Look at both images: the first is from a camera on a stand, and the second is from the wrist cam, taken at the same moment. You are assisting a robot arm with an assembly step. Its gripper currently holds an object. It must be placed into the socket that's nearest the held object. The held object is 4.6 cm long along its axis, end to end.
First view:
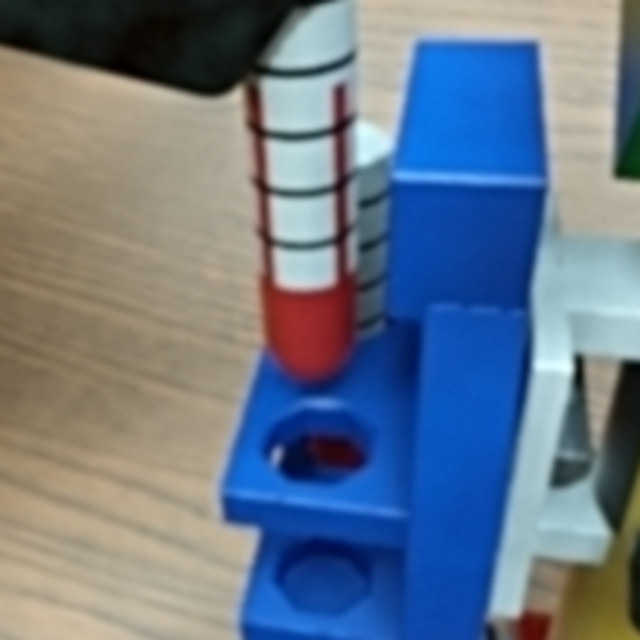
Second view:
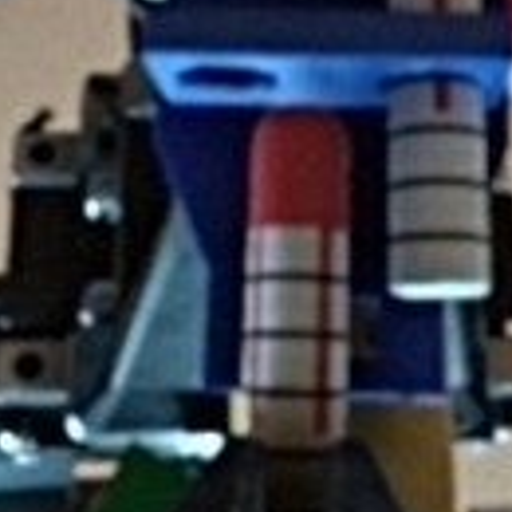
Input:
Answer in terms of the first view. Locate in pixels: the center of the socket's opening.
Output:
(318, 440)

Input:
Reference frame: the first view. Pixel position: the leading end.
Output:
(310, 358)

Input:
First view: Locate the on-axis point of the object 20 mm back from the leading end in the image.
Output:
(303, 180)

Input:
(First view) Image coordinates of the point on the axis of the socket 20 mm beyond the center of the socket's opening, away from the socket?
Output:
(313, 267)

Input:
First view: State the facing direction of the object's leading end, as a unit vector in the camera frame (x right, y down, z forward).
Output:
[0.08, 0.77, 0.63]

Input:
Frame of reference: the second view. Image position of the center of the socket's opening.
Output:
(229, 79)

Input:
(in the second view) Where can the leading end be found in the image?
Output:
(302, 110)

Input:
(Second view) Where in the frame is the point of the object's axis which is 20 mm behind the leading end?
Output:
(296, 320)

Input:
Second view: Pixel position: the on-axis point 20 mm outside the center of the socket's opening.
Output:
(221, 282)

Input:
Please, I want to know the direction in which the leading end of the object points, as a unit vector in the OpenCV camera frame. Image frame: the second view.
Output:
[0.03, -0.97, 0.26]

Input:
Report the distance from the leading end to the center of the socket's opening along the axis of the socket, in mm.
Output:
3.6

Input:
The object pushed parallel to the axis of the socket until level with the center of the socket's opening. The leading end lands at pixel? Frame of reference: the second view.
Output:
(303, 74)

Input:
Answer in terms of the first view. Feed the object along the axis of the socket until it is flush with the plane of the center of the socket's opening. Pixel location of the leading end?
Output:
(311, 385)

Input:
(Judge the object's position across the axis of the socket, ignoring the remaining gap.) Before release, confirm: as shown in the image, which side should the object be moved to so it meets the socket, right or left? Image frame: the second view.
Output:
Left

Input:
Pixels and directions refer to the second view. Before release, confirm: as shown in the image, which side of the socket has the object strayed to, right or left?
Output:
Right

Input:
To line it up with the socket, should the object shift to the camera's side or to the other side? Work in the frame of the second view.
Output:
the other side

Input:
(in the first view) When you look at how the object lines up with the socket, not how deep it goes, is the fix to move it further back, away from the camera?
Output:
No

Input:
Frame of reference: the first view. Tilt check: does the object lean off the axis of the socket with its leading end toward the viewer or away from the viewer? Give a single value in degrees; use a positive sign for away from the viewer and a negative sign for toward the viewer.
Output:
0.3

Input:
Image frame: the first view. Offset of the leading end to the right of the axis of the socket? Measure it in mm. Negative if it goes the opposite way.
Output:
-0.5
